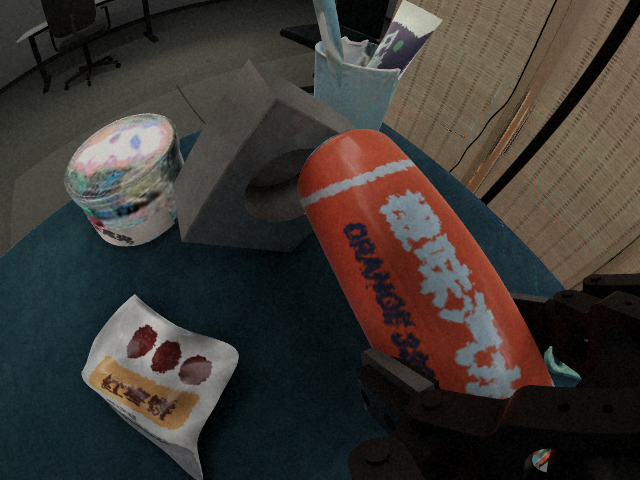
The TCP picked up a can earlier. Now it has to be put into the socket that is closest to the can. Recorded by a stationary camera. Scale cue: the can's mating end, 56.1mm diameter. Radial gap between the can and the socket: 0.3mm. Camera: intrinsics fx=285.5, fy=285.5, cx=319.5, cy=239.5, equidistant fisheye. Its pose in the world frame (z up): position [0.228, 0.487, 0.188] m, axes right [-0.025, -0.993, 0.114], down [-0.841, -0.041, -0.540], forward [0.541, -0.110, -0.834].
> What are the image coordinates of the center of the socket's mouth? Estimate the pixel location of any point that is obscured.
(293, 189)

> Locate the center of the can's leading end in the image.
(344, 167)

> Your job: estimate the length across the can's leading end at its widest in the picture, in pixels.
98

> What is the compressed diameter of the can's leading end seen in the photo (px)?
61

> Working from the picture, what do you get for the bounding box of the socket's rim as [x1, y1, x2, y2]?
[244, 148, 339, 221]

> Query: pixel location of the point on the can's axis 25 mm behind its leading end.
(368, 203)

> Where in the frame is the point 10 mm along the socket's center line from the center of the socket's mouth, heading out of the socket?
(300, 201)

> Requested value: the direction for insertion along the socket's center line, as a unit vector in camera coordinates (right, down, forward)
[-0.41, -0.79, 0.46]

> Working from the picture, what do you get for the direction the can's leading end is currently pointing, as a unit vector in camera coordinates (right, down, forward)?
[-0.40, -0.79, 0.47]

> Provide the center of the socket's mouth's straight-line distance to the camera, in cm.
16.1 cm

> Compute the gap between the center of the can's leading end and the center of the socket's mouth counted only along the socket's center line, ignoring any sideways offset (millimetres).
12.5

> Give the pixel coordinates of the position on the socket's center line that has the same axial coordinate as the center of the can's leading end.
(302, 205)

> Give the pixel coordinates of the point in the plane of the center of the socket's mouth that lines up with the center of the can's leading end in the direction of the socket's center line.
(333, 152)

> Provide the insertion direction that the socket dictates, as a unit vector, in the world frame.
[0.92, 0.39, 0.00]

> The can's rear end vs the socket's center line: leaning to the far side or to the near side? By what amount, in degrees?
1 degree to the near side

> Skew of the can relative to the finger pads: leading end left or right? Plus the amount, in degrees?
2 degrees left

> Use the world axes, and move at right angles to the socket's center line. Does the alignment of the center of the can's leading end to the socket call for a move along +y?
yes

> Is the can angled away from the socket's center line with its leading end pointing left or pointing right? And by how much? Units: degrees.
0 degrees

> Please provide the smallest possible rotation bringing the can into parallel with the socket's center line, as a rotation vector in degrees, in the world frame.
[0, 0, 1]

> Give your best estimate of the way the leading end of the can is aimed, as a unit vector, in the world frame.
[0.93, 0.38, -0.01]

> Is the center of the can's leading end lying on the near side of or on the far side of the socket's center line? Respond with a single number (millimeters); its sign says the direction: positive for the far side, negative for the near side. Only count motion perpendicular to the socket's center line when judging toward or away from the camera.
-9.2

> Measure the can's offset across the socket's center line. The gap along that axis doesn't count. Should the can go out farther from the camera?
Yes
